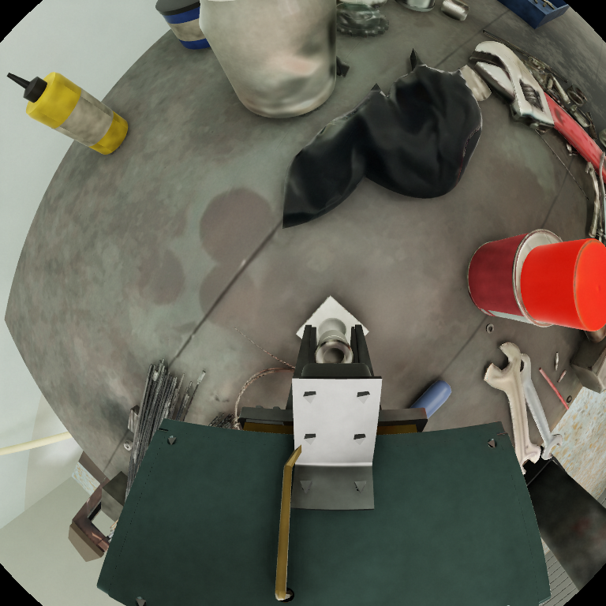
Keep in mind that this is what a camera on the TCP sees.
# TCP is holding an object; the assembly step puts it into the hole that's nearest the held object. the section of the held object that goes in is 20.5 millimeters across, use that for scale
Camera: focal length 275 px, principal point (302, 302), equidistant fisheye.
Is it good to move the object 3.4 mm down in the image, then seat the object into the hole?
Not yet. That move goes the wrong way. Move the object 3.4 mm up in the image. Then slide it straight in.
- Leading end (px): (332, 344)
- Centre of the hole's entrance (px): (332, 332)
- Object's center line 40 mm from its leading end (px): (334, 357)
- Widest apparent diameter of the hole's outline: 29 px
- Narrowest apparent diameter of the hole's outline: 28 px
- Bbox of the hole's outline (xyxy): [317, 317, 346, 346]

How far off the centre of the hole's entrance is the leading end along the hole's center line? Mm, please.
Can't tell exactly from nearly end-on: roughly 18 to 41 mm. A side view would settle it.
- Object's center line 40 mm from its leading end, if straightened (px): (333, 359)
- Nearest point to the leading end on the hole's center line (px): (332, 339)
